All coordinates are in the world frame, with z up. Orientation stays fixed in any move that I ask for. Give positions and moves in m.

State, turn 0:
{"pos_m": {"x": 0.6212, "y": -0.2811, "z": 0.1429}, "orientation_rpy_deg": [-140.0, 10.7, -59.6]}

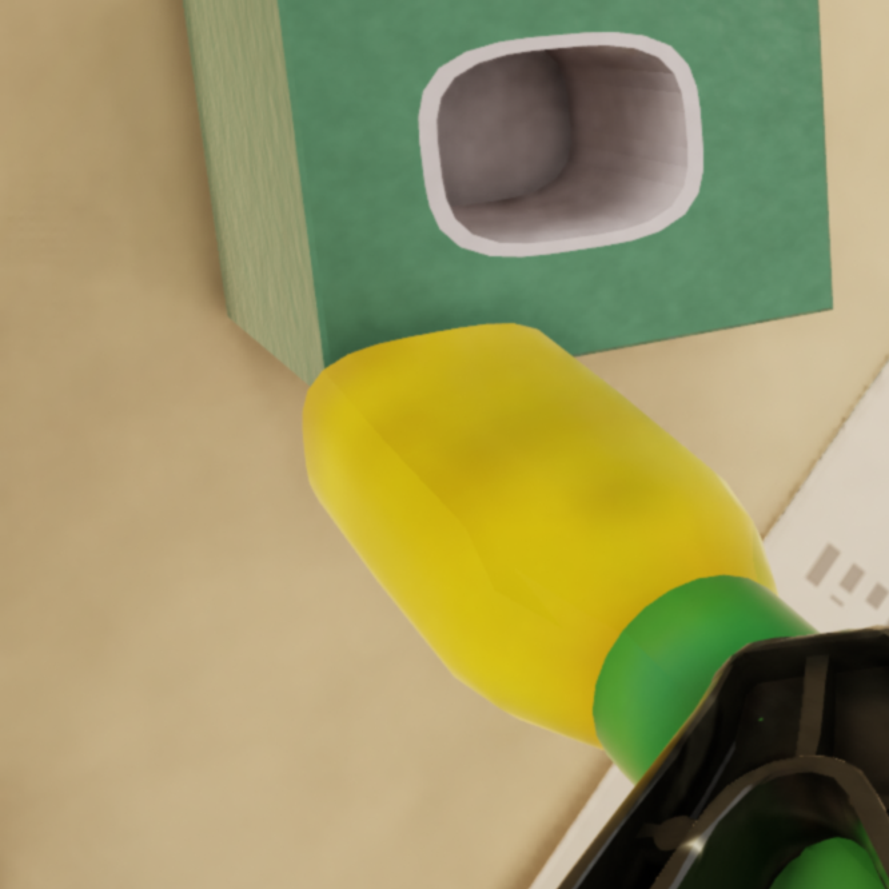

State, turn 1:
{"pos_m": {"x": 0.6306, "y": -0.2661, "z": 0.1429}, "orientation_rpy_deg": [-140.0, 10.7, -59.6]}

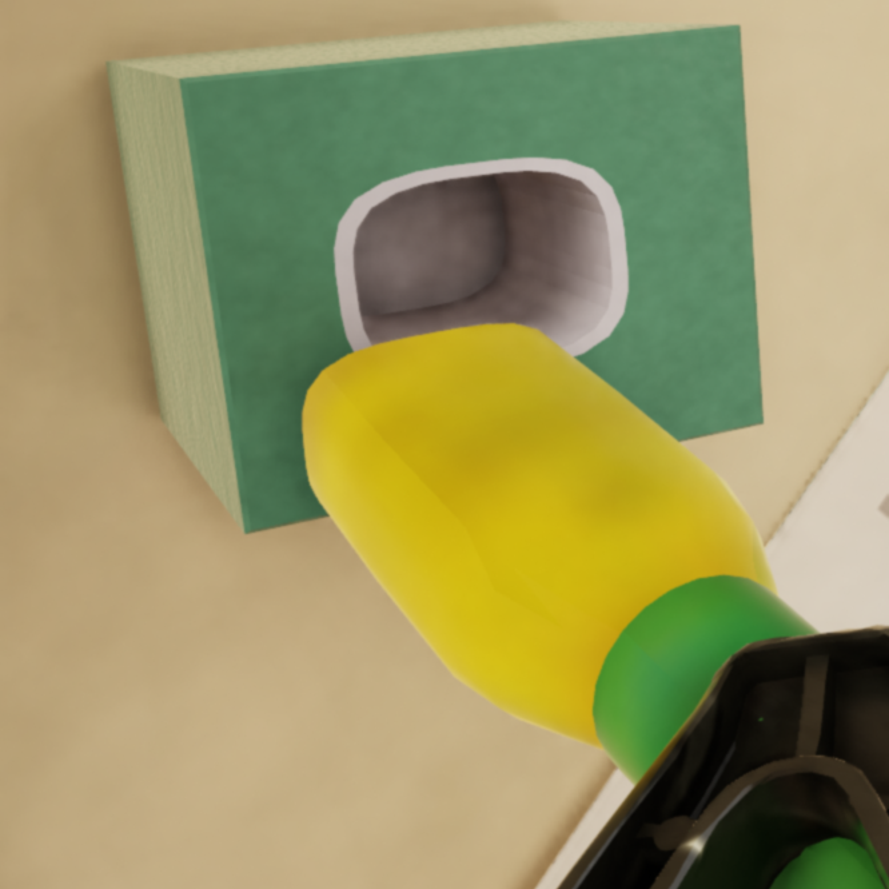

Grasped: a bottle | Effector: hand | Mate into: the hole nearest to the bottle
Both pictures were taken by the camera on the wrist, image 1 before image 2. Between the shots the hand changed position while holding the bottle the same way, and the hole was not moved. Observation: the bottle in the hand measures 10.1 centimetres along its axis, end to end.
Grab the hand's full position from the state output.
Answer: {"x": 0.6306, "y": -0.2661, "z": 0.1429}
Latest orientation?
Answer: [-140.0, 10.7, -59.6]
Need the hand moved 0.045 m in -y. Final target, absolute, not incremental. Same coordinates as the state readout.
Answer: {"x": 0.6306, "y": -0.3111, "z": 0.1429}
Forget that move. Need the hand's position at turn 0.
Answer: {"x": 0.6212, "y": -0.2811, "z": 0.1429}
